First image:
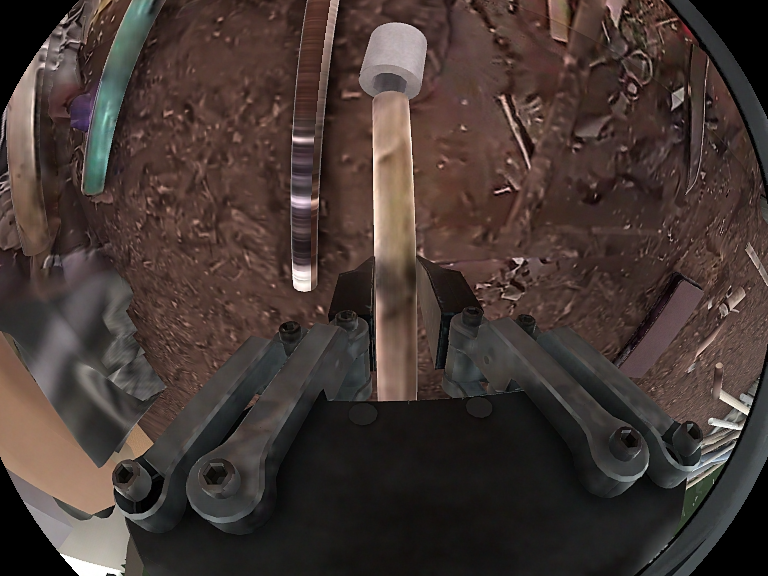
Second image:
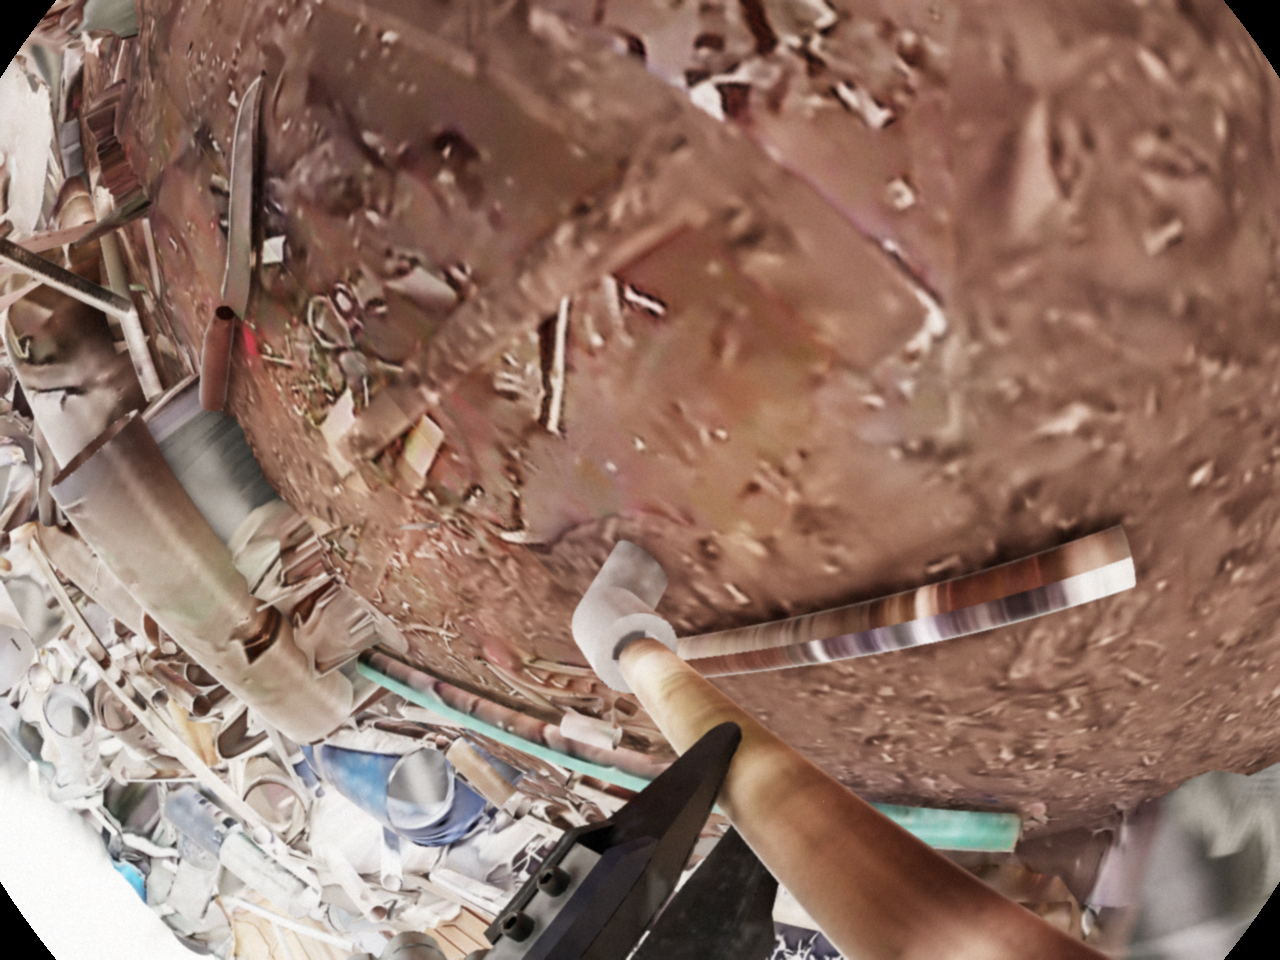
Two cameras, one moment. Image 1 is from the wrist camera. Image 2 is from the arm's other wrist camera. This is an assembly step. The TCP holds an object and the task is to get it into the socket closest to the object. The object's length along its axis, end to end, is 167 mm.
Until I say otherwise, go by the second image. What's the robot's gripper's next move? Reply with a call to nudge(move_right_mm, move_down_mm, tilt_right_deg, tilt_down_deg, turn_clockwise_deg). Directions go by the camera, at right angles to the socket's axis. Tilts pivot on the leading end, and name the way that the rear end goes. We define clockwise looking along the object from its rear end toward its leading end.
nudge(1.4, 1.8, 6, 8, 0)
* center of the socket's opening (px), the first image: (389, 84)
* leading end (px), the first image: (390, 101)
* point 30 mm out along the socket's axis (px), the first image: (380, 129)
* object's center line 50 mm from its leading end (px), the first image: (393, 189)
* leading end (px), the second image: (644, 662)
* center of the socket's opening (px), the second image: (637, 654)
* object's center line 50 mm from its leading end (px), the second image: (691, 712)
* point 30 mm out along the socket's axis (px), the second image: (668, 688)
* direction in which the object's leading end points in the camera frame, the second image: [-0.23, 0.07, 0.97]
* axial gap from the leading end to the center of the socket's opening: 11.3 mm
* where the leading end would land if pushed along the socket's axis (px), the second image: (633, 650)
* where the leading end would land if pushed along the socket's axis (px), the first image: (393, 85)
